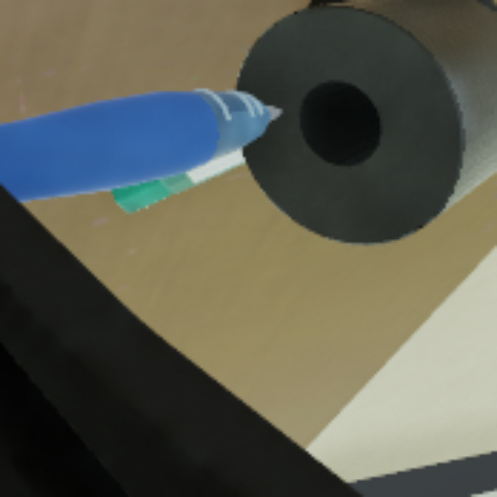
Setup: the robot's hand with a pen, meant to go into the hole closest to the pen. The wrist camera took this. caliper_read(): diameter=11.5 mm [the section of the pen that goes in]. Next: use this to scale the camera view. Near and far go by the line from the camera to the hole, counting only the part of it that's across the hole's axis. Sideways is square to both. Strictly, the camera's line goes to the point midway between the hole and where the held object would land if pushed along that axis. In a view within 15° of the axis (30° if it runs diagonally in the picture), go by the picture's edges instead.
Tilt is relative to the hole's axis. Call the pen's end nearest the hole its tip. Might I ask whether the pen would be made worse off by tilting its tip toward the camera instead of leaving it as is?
Yes
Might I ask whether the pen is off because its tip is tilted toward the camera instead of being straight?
Yes
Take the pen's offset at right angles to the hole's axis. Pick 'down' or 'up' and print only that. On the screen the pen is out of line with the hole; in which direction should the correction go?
down
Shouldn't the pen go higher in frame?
No
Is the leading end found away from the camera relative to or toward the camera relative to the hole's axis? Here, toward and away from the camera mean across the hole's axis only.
away
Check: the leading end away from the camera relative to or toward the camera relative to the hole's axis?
away
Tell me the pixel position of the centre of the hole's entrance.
(339, 123)
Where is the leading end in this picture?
(279, 111)
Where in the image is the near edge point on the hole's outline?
(377, 110)
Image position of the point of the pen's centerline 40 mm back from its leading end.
(77, 150)
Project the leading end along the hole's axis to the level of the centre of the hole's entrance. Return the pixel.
(303, 103)
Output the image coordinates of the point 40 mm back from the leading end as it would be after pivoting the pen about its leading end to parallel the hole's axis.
(141, 157)
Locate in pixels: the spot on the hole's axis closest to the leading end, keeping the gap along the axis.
(316, 132)
